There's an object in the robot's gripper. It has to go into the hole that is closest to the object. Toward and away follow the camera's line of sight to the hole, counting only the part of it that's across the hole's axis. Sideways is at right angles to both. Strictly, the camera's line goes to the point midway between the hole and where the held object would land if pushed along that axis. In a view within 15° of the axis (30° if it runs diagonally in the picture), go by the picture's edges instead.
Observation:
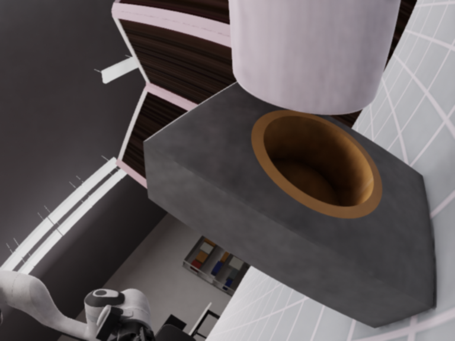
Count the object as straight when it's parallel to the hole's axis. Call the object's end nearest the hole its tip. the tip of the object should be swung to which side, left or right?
left

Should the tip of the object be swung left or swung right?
It should be swung left.

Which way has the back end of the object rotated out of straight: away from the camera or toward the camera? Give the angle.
Toward the camera, 10°

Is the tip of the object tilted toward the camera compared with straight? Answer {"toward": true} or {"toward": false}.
{"toward": false}

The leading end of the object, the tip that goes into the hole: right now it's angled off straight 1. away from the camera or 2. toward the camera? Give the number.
1

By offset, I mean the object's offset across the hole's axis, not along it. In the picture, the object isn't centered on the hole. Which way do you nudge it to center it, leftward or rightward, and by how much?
Rightward, 17.4 mm

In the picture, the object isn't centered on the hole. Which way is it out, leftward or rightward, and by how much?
Leftward, 17.4 mm
